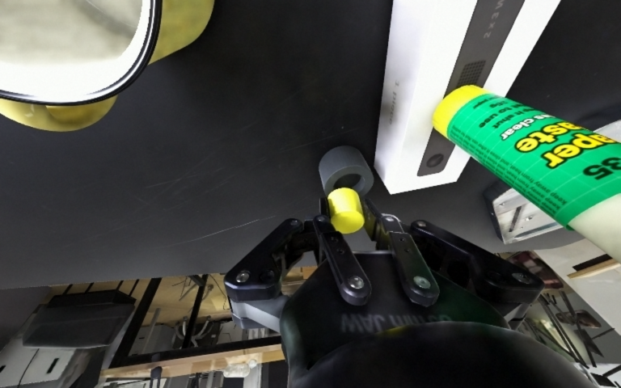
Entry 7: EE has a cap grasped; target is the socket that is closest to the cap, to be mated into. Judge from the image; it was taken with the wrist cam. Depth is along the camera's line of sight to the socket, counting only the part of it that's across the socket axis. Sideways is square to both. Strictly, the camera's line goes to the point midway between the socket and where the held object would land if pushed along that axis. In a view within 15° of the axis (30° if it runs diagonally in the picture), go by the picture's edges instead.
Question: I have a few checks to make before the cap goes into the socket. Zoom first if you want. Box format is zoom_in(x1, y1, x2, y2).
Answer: zoom_in(280, 130, 380, 230)
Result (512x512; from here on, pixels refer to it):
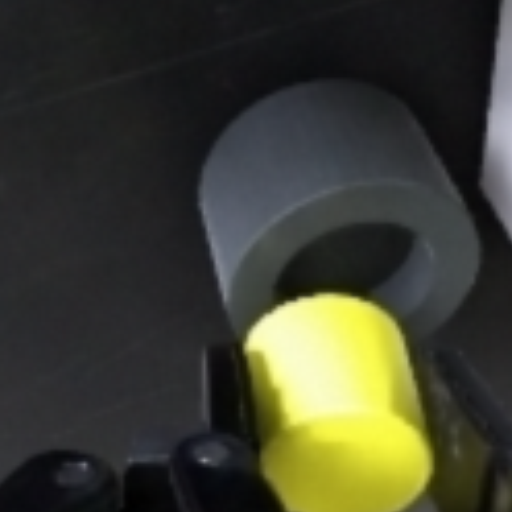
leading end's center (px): [322, 357]
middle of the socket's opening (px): [353, 286]
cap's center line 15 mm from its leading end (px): [332, 414]
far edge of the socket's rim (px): [370, 336]
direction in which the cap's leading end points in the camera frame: [0.02, -0.64, 0.77]
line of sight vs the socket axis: 47°
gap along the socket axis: 11 mm
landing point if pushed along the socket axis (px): [309, 318]
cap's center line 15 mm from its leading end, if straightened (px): [342, 419]
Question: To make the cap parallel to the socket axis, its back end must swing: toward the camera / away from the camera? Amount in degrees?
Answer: 8° away
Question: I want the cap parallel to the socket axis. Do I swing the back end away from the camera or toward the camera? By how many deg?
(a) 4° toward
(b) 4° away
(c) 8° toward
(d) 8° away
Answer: d
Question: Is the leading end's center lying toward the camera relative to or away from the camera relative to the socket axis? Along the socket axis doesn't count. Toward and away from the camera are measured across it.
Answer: away
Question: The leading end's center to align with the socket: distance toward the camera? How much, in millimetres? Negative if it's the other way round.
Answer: 4
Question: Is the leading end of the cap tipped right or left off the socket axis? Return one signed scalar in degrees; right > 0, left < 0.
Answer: 5
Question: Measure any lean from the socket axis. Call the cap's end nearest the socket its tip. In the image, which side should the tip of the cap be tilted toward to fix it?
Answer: Left
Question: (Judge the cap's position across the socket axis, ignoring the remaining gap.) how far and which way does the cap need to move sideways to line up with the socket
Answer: 10 mm right
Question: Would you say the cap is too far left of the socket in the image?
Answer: Yes
